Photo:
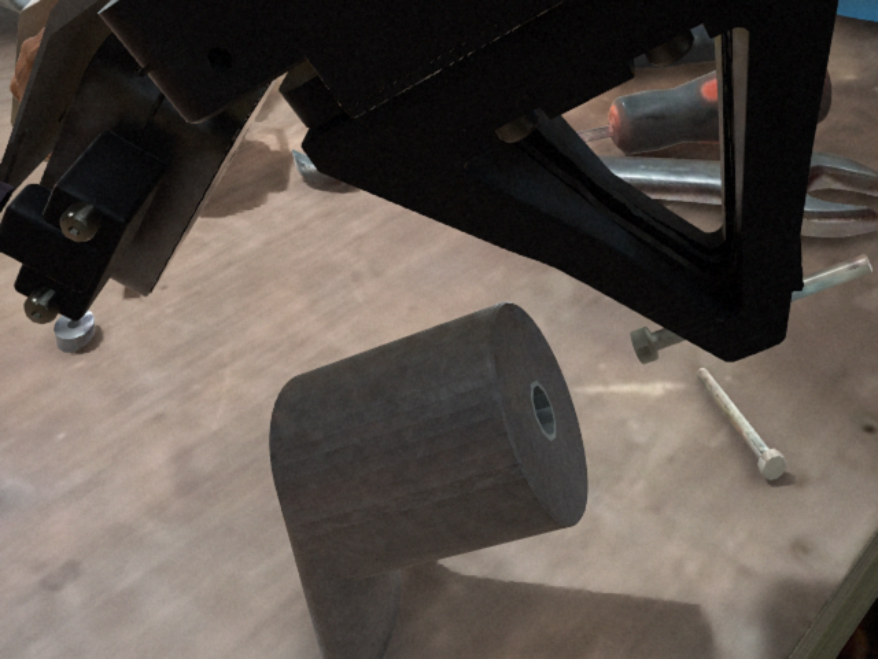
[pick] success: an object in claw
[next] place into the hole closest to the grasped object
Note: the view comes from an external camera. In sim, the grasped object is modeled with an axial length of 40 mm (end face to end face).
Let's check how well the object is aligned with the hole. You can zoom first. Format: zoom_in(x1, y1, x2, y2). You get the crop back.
zoom_in(440, 230, 690, 480)
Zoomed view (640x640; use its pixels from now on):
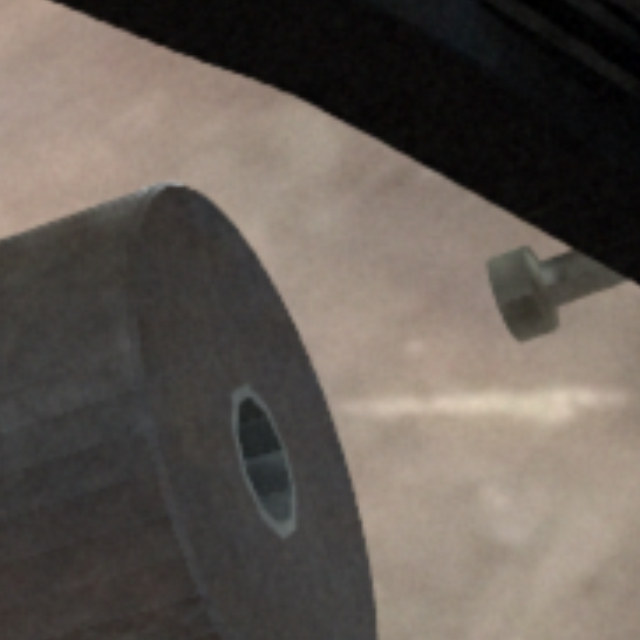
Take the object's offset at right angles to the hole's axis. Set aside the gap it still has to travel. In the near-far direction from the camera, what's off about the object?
It's too near the camera.
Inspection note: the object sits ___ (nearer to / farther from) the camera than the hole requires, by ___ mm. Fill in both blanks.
Nearer to, 2.9 mm
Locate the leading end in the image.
(503,301)
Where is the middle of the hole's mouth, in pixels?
(265,460)
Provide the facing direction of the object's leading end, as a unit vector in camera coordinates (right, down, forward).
[-0.86, 0.35, 0.37]
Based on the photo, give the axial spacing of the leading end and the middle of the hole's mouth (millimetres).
21.0
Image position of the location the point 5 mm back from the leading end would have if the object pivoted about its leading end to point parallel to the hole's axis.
(572,279)
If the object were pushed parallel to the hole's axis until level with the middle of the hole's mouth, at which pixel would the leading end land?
(229,388)
